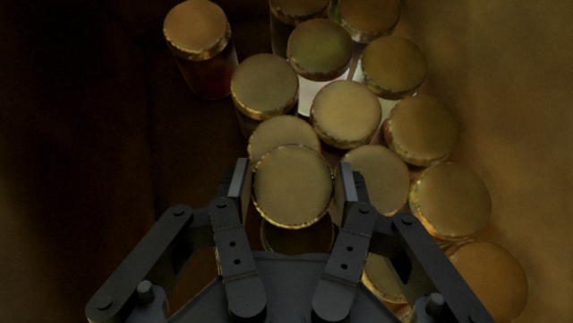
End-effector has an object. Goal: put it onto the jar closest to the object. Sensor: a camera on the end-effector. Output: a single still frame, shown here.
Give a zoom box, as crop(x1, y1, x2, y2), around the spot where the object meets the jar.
crop(190, 80, 410, 300)
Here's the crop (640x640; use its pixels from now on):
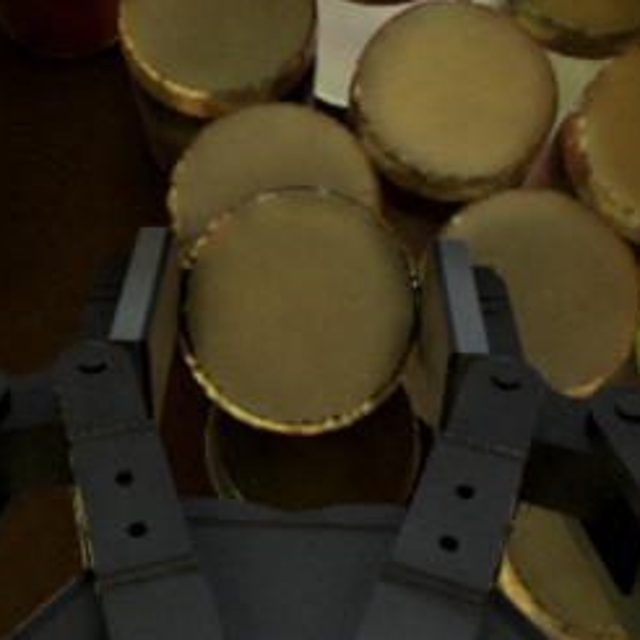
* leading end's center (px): (299, 310)
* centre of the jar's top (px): (315, 427)
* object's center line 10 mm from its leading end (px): (299, 306)
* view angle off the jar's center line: 8 degrees

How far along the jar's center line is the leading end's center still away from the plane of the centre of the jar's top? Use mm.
Can't tell exactly when looking along the axis: roughly 0 to 18 mm. A look from the side would settle it.
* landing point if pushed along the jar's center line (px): (298, 326)

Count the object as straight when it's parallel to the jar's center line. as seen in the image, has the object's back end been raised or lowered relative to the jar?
it's been lowered.

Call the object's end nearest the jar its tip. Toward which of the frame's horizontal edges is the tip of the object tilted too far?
Toward the top edge

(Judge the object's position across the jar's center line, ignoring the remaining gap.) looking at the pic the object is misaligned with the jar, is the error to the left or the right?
to the left

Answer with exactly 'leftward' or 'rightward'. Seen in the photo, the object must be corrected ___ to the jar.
rightward

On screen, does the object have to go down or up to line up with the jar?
Down

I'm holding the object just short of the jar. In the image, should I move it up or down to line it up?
down
